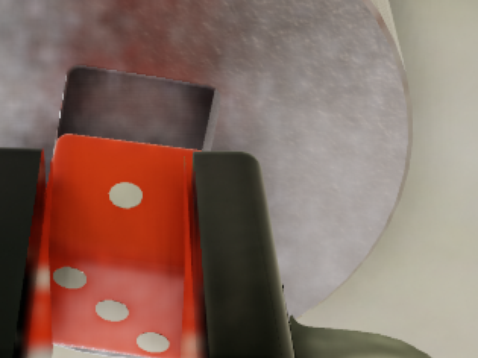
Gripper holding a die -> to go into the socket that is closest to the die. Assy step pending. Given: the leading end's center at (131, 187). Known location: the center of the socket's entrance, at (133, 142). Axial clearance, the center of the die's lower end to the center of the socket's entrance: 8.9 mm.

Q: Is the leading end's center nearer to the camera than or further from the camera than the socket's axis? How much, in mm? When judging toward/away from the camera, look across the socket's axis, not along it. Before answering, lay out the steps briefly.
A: Leading end at (131, 187), socket at (133, 142)
Gap along the axis ≈ 8.9 mm
Pushed straight in, it lands at (135, 143)
Its miss has a component of 1.1 px further from the camera
Scale that way ≈ 8.14 px/mm
Offset = 1.1 / 8.14 = 0.1 mm
=> 0.1 mm further
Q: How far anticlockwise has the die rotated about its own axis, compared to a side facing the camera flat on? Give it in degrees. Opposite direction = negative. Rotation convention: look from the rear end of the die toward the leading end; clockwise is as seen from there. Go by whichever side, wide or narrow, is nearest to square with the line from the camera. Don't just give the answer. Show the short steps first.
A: Across its leading end, its midline runs from (56, 178) to (207, 197)
Square to the camera, that would run from (56, 175) to (207, 200)
So it's rolled about 3° anticlockwise
=> 3
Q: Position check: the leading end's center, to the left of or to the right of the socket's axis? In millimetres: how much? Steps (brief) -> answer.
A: Leading end at (131, 187), socket at (133, 142)
Gap along the axis ≈ 8.9 mm
Pushed straight in, it lands at (135, 143)
Its miss has a component of 2.8 px to the right
Scale that way ≈ 9.43 px/mm
Offset = 2.8 / 9.43 = 0.3 mm
=> 0.3 mm right
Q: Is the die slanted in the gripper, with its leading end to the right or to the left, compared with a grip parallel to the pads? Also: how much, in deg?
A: 6° right
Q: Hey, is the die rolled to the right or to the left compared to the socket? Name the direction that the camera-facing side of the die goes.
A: Left
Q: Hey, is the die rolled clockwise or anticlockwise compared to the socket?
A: Anticlockwise
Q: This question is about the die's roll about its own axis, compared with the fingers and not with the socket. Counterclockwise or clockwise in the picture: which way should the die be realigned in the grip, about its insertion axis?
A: counterclockwise
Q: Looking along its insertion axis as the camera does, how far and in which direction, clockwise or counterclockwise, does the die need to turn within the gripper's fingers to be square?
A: It needs to turn 2° counterclockwise in the fingers.
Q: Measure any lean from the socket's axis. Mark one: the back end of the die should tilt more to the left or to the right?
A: right
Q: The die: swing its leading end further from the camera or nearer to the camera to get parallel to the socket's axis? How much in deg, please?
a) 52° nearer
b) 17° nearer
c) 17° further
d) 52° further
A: c
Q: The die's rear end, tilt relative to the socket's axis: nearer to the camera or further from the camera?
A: Further
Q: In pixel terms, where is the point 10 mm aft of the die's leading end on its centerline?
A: (119, 264)
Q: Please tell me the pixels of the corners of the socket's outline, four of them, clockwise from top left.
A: (67, 62), (224, 87), (196, 219), (46, 194)
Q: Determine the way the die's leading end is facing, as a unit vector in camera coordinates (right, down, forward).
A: [0.17, -0.69, 0.71]
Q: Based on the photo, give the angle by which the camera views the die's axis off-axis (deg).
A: 49
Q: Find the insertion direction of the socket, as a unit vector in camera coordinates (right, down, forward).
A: [0.11, -0.45, 0.89]
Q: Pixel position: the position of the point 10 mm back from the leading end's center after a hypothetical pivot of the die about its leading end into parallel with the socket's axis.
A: (126, 242)
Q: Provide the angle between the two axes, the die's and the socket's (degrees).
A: 17
